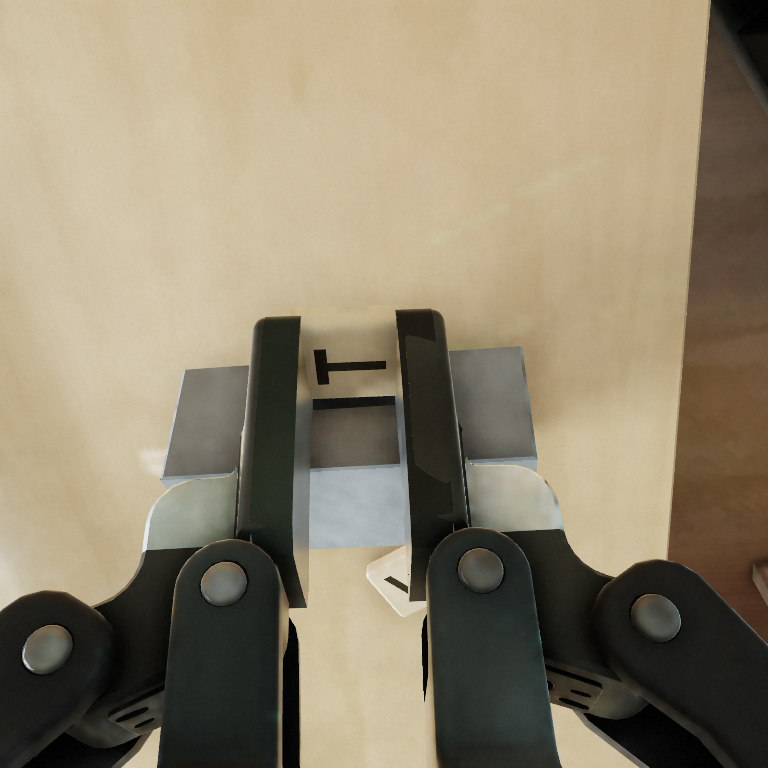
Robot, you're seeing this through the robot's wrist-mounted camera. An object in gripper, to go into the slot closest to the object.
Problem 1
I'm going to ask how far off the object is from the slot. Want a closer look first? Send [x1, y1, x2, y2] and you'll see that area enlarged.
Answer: [240, 270, 480, 510]
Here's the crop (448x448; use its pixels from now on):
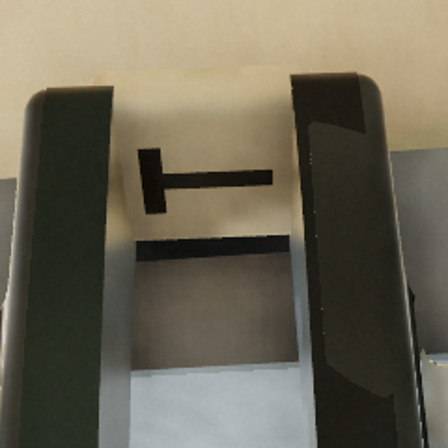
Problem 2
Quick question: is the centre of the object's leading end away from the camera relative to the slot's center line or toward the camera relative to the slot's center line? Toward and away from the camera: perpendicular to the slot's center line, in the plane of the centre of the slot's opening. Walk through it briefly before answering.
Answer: Leading end at (210, 223), slot at (211, 227)
Gap along the axis ≈ 6.9 mm
Pushed straight in, it lands at (221, 265)
Its miss has a component of 39.3 px toward the camera
Scale that way ≈ 8.35 px/mm
Offset = 39.3 / 8.35 = 4.7 mm
=> toward
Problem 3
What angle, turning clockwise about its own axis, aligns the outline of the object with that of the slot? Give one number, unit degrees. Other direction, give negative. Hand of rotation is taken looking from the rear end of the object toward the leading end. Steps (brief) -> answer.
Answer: Across its leading end, its midline runs from (109, 228) to (312, 219)
Matched to the slot, that would run from (109, 223) to (312, 224)
So it's rolled about 3° counterclockwise
=> 3
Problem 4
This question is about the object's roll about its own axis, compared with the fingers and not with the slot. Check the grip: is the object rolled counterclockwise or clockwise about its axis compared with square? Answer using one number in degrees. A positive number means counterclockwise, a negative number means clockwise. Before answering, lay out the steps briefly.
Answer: Across its leading end, its midline runs from (109, 228) to (312, 219)
Square in the fingers, that would run from (109, 227) to (312, 219)
So it's rolled about 0°
=> 0
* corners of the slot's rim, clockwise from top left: (105, 206), (321, 191), (322, 250), (100, 264)
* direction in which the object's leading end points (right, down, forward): [0.00, 0.60, 0.80]
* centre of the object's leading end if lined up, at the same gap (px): (200, 185)
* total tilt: 7 degrees
